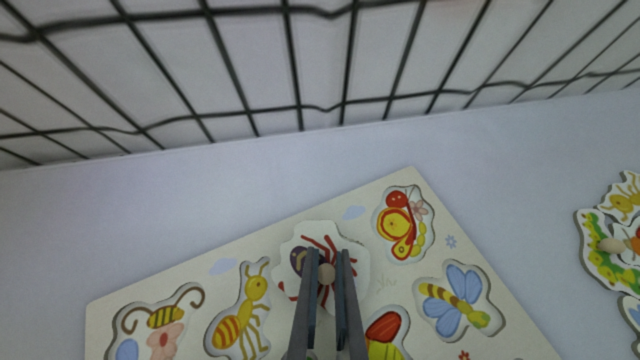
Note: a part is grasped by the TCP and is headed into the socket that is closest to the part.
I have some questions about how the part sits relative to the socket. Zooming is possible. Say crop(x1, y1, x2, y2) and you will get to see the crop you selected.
crop(230, 190, 400, 360)
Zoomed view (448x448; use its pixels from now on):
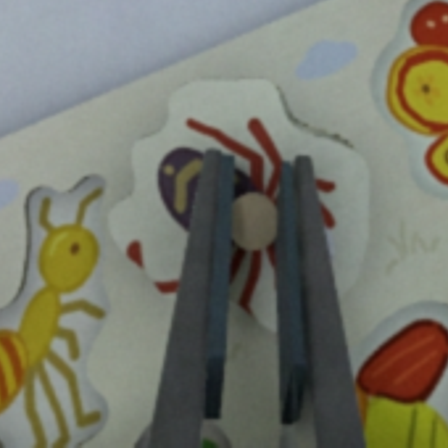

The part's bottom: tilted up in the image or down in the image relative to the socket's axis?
Up

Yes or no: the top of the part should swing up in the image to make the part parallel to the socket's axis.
Yes

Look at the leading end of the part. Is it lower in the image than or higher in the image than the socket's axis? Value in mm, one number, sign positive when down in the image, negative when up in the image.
7.4

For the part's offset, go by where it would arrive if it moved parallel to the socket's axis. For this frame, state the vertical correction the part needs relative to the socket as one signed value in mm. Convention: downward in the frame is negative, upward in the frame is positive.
+7.4 mm

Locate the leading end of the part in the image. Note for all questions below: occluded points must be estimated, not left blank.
(241, 202)

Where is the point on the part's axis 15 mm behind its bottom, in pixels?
(242, 223)

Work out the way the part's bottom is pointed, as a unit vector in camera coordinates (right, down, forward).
[-0.01, 0.09, 1.00]

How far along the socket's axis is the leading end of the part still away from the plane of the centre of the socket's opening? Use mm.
Unclear when looking along the axis: roughly 19 to 38 mm. A look from the side would settle it.

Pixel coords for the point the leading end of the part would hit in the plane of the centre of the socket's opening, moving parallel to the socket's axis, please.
(242, 208)

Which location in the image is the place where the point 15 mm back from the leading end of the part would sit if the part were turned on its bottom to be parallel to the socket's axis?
(240, 198)

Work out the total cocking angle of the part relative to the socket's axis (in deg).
21°
